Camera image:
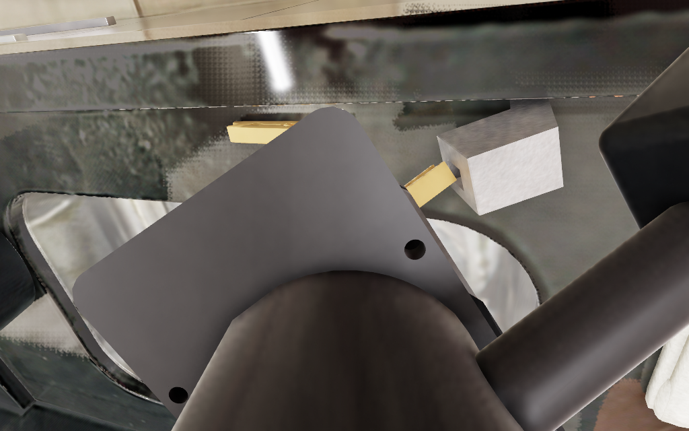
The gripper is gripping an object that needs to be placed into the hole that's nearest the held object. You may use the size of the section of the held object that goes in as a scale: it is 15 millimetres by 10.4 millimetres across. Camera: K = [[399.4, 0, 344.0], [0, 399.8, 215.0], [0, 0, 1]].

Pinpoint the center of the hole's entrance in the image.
(455, 174)

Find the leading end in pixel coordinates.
(443, 172)

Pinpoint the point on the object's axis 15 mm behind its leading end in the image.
(419, 190)

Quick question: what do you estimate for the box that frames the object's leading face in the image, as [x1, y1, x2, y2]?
[431, 161, 456, 182]

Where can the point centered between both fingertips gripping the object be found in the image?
(347, 244)

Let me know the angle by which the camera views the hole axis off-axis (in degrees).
76°

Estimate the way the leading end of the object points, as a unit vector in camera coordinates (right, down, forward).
[0.80, -0.59, 0.13]

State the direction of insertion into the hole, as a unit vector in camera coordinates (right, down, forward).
[0.94, -0.33, -0.04]

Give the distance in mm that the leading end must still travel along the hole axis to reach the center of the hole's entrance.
5 mm

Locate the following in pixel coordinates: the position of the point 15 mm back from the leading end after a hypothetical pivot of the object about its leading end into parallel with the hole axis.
(413, 182)

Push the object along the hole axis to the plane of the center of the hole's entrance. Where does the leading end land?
(453, 168)

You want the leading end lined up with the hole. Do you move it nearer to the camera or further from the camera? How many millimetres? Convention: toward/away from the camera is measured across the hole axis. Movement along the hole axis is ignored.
0 mm

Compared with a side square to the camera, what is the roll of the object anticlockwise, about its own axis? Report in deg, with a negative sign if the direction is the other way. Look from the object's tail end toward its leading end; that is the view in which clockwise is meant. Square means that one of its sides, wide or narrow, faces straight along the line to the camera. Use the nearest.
-10

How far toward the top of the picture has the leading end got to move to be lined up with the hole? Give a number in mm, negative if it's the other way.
-3

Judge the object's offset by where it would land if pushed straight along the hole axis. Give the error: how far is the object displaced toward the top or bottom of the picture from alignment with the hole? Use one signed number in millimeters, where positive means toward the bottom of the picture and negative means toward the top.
-3 mm

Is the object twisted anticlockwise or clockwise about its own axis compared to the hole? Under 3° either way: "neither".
Anticlockwise

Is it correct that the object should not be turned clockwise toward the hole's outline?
No

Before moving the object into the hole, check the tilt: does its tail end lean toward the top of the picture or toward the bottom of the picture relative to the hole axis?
Down

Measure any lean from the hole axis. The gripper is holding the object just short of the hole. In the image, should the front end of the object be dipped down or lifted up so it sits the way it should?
down

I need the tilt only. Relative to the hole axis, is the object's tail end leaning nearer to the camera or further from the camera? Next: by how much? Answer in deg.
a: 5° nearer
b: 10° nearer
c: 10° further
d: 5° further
b

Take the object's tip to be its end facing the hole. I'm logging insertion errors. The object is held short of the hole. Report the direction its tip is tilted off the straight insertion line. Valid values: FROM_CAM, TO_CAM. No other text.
FROM_CAM
